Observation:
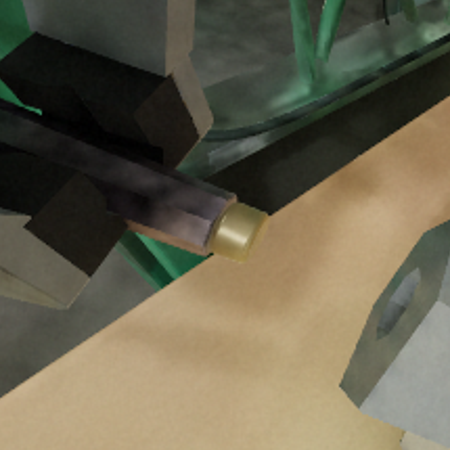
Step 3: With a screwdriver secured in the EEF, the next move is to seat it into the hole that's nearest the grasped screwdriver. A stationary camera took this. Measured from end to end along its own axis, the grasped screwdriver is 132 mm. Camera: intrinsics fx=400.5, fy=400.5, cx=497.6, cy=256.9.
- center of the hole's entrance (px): (397, 303)
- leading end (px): (258, 239)
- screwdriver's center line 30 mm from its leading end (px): (52, 161)
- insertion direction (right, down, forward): [0.78, 0.51, 0.37]
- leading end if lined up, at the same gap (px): (260, 229)
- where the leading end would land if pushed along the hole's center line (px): (387, 307)
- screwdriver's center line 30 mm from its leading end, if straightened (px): (63, 137)
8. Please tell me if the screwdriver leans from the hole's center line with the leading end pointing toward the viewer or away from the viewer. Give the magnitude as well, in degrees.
toward, 3°
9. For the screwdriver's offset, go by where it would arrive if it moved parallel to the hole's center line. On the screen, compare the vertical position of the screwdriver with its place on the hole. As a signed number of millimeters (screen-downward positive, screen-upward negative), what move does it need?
-1.7 mm
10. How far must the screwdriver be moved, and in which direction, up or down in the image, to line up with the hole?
1.7 mm up
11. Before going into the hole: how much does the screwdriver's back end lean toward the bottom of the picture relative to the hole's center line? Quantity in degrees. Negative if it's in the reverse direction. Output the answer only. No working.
8
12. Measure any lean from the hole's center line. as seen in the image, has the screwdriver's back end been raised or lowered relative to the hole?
it's been lowered.
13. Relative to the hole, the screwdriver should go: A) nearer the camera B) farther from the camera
A
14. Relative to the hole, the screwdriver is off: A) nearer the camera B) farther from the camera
B
